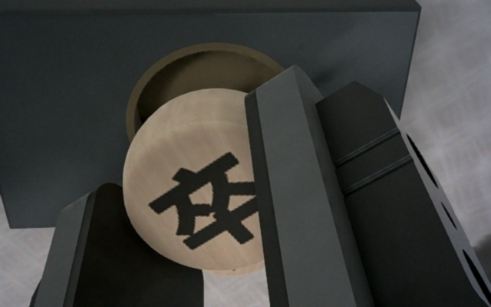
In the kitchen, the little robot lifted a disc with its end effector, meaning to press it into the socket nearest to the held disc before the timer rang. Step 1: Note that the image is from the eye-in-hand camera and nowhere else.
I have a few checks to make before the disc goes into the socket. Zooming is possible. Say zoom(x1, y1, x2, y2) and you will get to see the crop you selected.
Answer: zoom(100, 0, 400, 300)
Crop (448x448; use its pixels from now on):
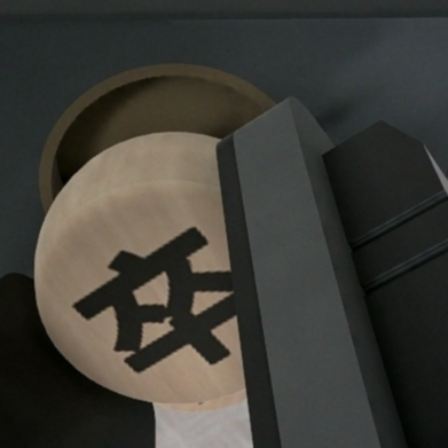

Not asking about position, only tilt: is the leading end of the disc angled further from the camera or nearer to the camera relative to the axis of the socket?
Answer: further

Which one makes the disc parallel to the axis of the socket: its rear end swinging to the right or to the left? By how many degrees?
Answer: 5 deg right

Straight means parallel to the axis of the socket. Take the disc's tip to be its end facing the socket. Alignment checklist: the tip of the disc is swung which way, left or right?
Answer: right

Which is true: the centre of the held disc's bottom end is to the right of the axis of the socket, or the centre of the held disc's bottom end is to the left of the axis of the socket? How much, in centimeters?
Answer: 0.02 cm right

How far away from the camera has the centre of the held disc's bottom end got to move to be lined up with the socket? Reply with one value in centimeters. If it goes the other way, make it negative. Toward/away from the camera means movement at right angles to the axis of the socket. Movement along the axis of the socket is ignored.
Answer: +0.09

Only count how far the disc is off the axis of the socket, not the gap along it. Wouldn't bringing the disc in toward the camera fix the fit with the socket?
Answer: No

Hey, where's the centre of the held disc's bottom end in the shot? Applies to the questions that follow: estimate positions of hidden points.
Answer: (179, 238)

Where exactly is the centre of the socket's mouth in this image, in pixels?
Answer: (174, 187)

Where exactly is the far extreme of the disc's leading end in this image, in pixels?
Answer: (184, 336)

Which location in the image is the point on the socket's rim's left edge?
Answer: (51, 194)

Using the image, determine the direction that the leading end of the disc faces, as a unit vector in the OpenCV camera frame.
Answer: [0.02, -0.53, 0.85]

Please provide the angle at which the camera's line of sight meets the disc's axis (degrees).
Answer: 33

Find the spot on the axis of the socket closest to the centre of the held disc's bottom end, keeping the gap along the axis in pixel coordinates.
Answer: (177, 246)

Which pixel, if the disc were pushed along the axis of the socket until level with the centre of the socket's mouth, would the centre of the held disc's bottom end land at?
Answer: (175, 180)
